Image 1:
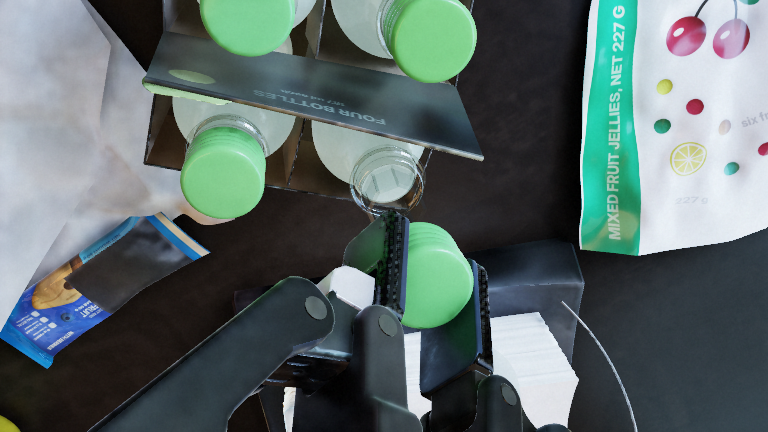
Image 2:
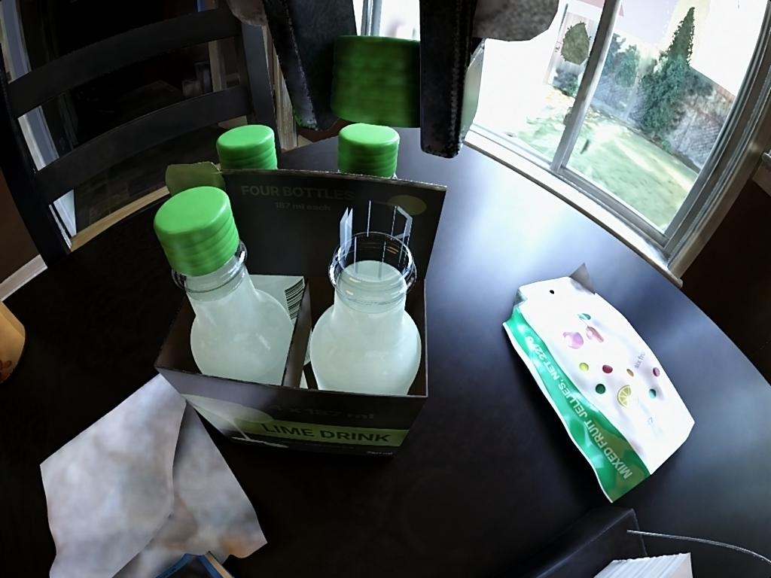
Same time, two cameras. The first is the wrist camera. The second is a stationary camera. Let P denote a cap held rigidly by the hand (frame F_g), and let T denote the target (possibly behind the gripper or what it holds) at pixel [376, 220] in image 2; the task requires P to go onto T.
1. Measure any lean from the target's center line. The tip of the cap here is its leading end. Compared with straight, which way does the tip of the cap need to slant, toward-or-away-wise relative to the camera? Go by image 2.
Away from the camera
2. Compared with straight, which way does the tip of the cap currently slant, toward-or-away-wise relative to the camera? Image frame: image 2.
Toward the camera
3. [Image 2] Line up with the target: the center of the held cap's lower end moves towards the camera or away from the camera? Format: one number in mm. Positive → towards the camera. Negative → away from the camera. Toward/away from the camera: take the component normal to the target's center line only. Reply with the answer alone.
0.4
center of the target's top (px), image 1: (397, 210)
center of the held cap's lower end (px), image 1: (414, 260)
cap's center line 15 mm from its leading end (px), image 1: (427, 285)
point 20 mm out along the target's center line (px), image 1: (407, 242)
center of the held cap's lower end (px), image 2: (386, 114)
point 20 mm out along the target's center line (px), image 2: (382, 155)
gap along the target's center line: 30.7 mm
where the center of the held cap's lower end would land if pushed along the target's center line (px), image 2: (376, 219)
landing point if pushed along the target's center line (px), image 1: (397, 209)
